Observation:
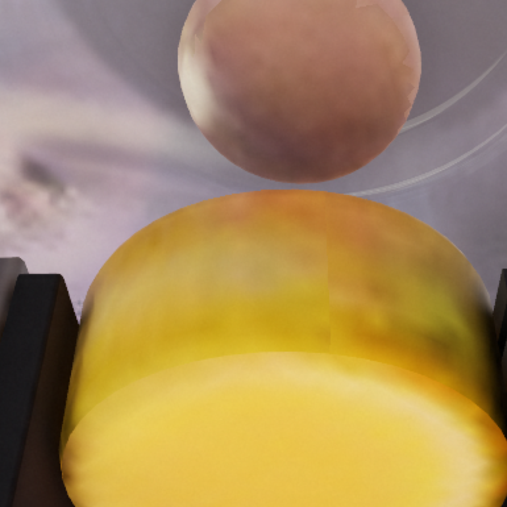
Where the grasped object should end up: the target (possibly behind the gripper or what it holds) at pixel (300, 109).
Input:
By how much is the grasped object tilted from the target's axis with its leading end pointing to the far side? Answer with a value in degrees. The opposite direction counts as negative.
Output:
-5

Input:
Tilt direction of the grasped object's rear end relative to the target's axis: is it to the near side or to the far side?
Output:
Far side

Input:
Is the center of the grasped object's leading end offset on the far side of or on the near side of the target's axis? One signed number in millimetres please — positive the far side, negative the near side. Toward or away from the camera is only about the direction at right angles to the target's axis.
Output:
5.7

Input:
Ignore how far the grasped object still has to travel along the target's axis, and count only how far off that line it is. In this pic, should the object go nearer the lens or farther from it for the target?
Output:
Nearer

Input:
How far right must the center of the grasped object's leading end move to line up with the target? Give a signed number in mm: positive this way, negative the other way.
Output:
0.4

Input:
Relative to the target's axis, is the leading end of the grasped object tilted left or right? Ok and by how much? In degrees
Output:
0°

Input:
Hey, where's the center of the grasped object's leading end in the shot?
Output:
[286, 326]

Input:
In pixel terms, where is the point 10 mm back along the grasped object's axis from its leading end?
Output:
[282, 435]

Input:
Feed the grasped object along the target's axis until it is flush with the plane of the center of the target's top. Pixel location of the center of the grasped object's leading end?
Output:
[293, 157]

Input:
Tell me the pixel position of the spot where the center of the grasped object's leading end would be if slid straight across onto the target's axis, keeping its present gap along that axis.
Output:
[293, 274]

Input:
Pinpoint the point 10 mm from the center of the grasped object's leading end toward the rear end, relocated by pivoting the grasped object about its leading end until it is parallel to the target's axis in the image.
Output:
[281, 429]

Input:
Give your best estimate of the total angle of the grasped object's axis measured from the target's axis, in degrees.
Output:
5
